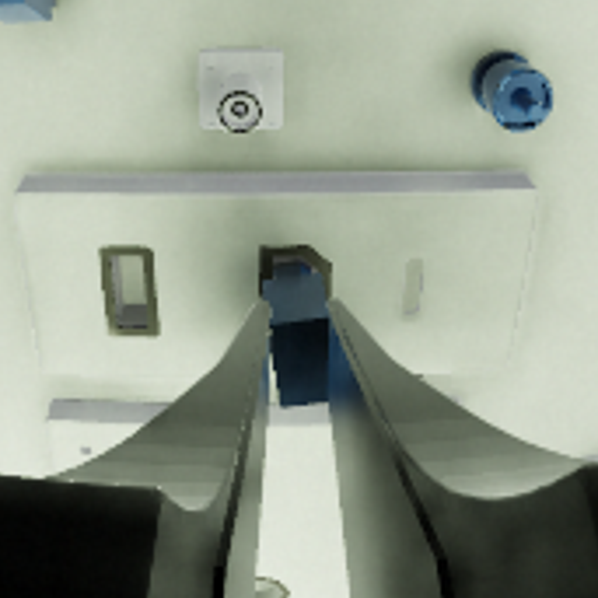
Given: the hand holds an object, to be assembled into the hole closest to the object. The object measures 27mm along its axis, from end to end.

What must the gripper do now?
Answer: It's lined up and straight, so push it straight in.
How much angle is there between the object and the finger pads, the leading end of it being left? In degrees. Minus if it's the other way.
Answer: 1
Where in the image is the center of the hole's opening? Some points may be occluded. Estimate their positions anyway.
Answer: (294, 292)
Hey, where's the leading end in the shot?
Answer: (296, 292)
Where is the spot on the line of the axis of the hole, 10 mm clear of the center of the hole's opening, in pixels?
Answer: (297, 316)
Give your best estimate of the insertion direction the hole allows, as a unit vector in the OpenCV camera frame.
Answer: [-0.01, -0.32, 0.95]
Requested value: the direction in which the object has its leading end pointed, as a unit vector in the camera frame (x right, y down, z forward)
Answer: [0.00, -0.32, 0.95]
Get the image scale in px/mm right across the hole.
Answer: 4.5
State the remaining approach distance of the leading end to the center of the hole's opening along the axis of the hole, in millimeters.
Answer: 0.5 mm
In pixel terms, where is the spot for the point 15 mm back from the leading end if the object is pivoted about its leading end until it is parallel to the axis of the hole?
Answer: (300, 330)
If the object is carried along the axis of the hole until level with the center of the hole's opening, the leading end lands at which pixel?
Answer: (296, 291)
